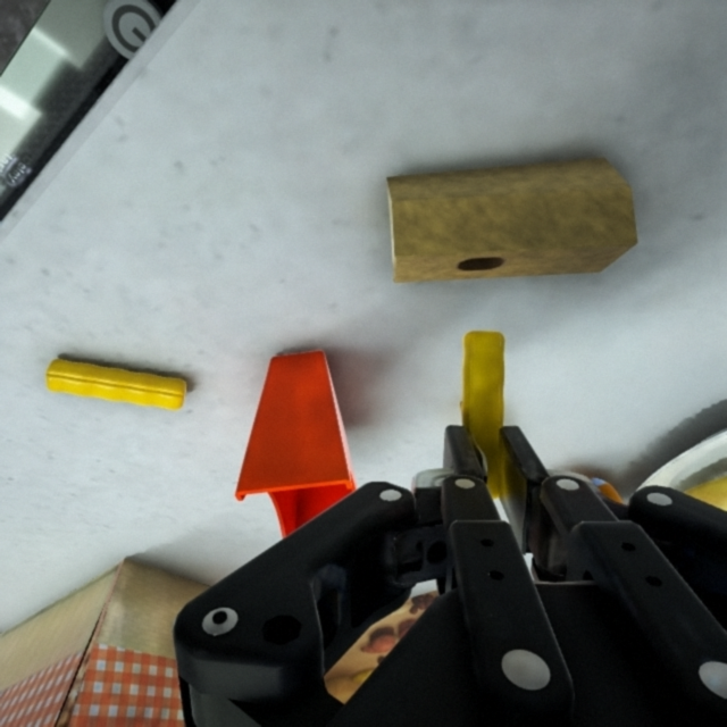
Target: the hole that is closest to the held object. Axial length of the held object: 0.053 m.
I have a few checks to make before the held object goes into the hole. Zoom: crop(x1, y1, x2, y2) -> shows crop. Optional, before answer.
crop(270, 210, 590, 530)
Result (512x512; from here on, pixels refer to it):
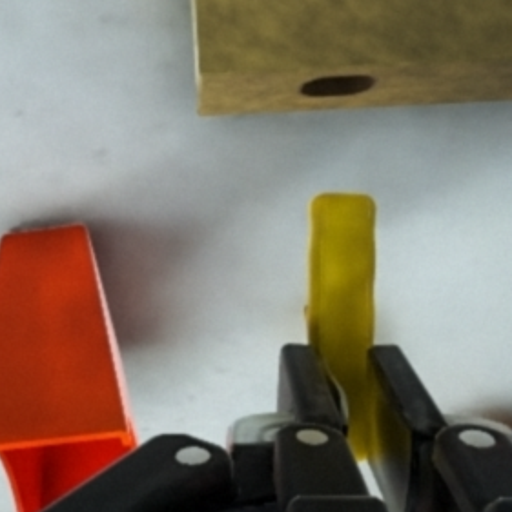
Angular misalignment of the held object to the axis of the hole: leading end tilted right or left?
right
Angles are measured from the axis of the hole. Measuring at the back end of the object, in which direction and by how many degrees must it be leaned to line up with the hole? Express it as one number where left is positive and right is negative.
-5°
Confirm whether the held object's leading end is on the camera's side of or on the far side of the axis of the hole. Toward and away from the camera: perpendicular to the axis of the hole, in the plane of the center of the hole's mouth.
far side
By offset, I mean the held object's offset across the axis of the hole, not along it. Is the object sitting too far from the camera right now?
Yes
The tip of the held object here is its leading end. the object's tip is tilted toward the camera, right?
yes
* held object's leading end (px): (341, 193)
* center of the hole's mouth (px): (337, 86)
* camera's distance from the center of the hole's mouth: 16.9 cm
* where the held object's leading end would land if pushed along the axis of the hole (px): (334, 99)
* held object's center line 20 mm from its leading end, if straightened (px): (349, 292)
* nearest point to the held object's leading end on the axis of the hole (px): (344, 185)
